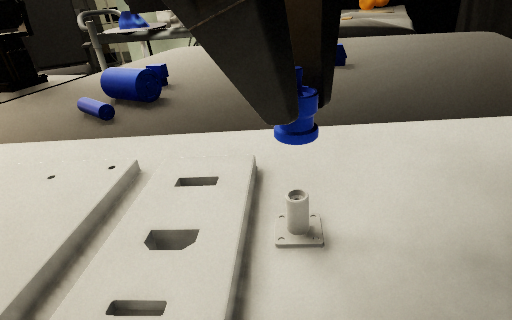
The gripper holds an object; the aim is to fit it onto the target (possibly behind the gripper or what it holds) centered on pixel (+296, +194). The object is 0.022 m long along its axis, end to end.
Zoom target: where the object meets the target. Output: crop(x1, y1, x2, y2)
crop(190, 50, 390, 250)
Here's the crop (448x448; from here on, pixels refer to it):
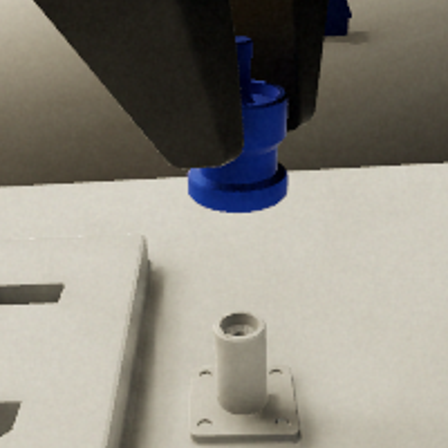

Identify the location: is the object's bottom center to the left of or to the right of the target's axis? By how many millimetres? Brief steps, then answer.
Bottom at (237, 192), target at (239, 324)
Gap along the axis ≈ 21.7 mm
Pushed straight on, it lands at (241, 315)
Its miss has a component of 2.5 px to the right
Scale that way ≈ 6.3 px/mm
Offset = 2.5 / 6.3 = 0.4 mm
=> right, 0.4 mm

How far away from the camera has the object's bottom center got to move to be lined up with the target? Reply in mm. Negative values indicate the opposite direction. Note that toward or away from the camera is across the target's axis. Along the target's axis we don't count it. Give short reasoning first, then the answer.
Bottom at (237, 192), target at (239, 324)
Gap along the axis ≈ 21.7 mm
Pushed straight on, it lands at (241, 315)
Its miss has a component of 9.3 px further from the camera
Scale that way ≈ 3.59 px/mm
Offset = 9.3 / 3.59 = 2.6 mm
=> -2.6

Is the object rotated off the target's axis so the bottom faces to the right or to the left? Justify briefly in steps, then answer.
Bottom at (237, 192)
20 mm back along its center line: (238, 55)
If it were straight, that would be at (232, 55)
The difference has a component of 6.2 px to the right
At about 7.6 px/mm, that's 6.2 / 7.6 = 0.8 mm
Its tail end leans asin(0.8 / 20) = 2° that way, so its bottom points to the left
=> left

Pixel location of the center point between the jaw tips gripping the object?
(244, 144)

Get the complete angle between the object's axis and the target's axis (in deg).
2°
